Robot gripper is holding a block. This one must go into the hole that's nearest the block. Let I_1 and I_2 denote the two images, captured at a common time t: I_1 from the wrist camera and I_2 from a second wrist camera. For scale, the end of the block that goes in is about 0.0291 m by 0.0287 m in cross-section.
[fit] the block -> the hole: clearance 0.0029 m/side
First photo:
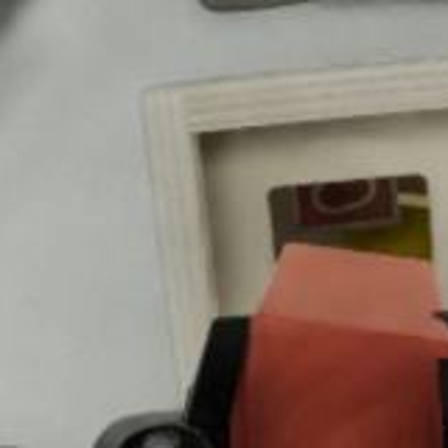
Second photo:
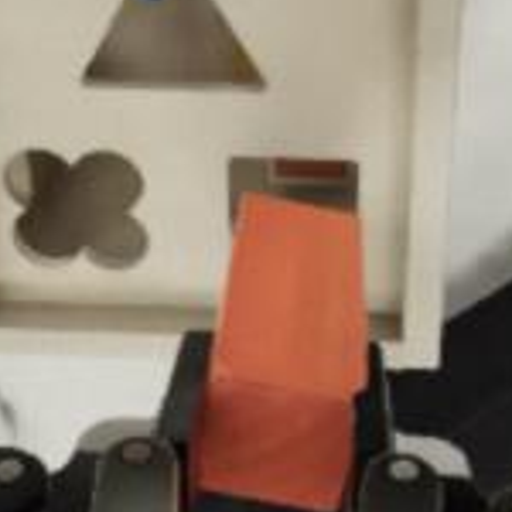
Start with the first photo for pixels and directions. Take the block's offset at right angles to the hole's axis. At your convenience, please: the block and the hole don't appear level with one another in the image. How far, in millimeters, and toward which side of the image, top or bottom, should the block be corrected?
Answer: Toward the top, 7.6 mm

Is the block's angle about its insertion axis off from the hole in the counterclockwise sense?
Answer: No.

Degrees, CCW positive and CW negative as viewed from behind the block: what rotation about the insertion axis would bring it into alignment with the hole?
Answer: 12°

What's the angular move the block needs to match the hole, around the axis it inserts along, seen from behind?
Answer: 12 degrees counterclockwise

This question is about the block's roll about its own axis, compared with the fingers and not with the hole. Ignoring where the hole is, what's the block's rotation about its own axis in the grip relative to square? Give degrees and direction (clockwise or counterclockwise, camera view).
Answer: 10° clockwise

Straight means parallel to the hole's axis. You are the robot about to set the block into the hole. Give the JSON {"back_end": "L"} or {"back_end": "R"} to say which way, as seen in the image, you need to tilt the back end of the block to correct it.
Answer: {"back_end": "R"}

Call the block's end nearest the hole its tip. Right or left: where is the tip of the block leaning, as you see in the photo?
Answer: right
